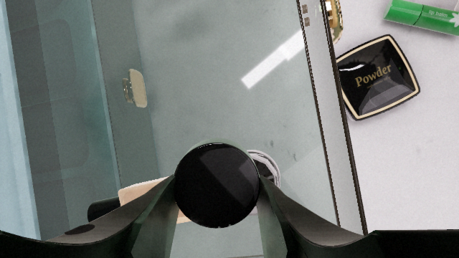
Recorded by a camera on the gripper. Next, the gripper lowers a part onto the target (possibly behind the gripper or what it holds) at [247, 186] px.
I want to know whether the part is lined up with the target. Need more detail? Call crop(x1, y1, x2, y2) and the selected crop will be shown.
crop(130, 98, 290, 258)
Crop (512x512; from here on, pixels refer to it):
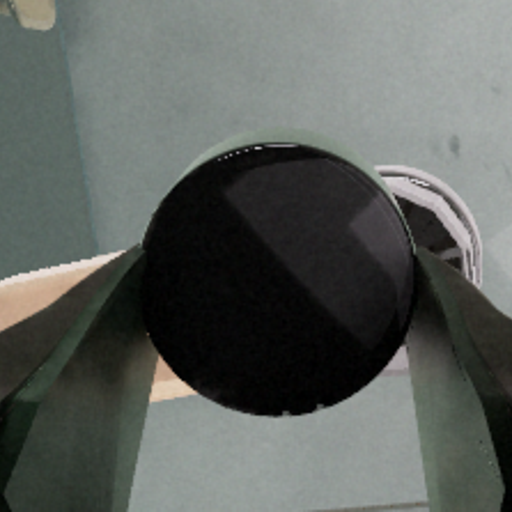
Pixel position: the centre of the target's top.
x=376, y=281
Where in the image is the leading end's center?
x=281, y=251
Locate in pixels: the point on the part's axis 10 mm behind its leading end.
x=279, y=268
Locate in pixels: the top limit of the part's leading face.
x=280, y=127
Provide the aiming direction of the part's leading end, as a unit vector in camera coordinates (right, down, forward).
[-0.01, -0.10, 1.00]
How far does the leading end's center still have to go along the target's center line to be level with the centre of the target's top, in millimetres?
Hard to tell when looking along the axis: about 15 to 34 mm. A side view would help.
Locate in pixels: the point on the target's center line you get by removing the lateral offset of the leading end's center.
x=363, y=306
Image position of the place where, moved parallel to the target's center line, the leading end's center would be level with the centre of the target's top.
x=304, y=233
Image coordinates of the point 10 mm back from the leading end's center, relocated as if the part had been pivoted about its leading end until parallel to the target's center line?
x=267, y=262
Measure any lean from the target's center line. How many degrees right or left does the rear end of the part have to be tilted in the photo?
11° left.
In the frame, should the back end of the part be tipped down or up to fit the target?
up
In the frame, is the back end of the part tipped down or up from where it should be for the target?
down
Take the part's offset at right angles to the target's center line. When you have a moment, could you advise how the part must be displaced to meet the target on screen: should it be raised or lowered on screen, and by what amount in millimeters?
Lowered, 9.3 mm
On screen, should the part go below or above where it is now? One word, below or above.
below
